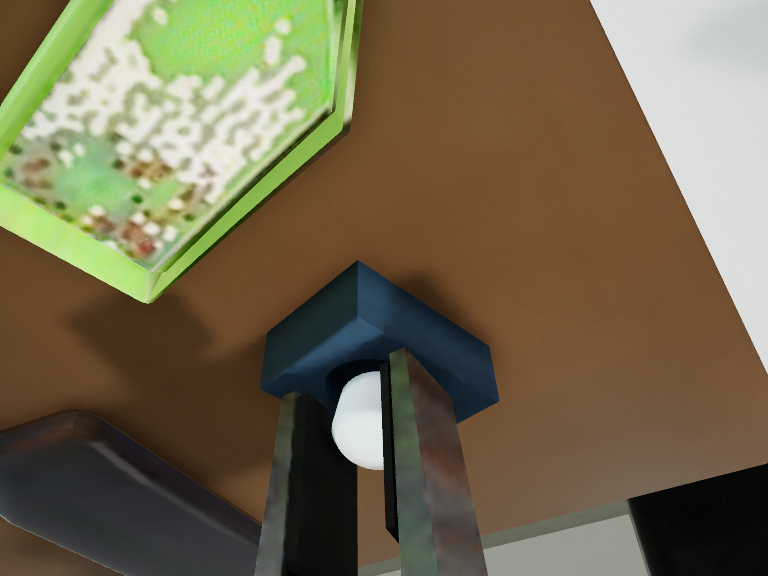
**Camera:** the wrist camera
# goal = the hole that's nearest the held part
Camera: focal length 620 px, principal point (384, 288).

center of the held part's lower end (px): (382, 405)
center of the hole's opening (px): (368, 386)
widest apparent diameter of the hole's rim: 90 px
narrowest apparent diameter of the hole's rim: 52 px
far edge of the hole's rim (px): (369, 411)
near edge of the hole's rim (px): (367, 358)
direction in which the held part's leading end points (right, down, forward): [0.13, -0.50, 0.86]
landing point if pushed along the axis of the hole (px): (381, 385)
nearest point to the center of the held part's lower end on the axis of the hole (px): (368, 406)
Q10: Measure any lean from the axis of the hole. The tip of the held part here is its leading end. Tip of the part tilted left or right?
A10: Right
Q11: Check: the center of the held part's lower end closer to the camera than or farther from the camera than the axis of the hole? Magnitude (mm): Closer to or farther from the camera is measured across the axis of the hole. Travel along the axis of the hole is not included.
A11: 0.3 mm closer
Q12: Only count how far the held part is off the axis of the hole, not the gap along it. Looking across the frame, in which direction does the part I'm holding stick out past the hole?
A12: To the right.
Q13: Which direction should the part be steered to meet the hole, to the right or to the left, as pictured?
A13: It should be steered to the left.
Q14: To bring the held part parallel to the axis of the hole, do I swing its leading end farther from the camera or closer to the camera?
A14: closer
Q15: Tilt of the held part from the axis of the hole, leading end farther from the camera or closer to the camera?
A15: farther
